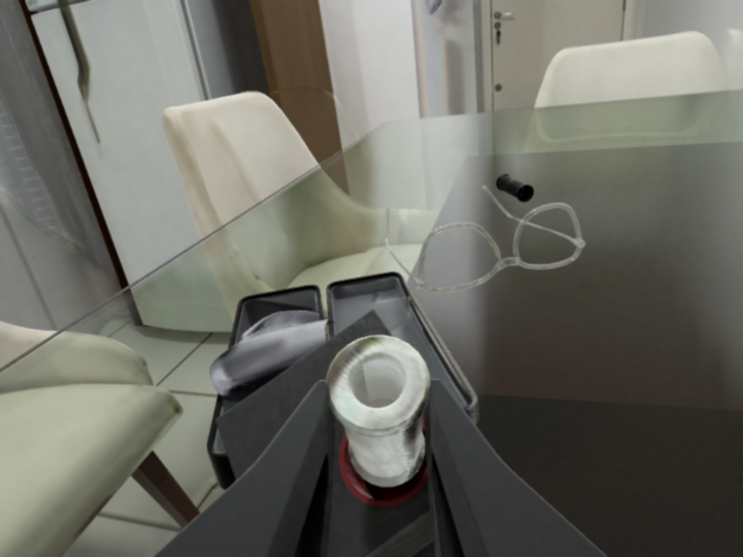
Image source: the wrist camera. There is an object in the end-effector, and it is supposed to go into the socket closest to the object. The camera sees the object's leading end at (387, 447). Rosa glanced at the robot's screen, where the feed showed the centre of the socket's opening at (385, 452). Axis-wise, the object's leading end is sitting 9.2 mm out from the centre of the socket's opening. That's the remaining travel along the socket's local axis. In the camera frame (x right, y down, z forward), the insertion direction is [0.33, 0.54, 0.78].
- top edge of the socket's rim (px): (384, 408)
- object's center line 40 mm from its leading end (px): (377, 398)
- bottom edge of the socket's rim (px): (386, 500)
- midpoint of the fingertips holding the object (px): (379, 400)
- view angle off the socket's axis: 23 degrees
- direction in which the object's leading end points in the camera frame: [0.08, 0.55, 0.83]
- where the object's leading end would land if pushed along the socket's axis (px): (396, 456)
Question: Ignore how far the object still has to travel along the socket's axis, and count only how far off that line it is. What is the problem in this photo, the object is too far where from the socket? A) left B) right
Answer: B
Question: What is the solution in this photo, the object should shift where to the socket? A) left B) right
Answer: A
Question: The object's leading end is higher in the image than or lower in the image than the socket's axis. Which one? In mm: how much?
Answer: lower, 1.5 mm
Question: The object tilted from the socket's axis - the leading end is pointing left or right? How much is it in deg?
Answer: left, 15 degrees
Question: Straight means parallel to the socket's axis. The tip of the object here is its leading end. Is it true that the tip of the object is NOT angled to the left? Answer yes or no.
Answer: no
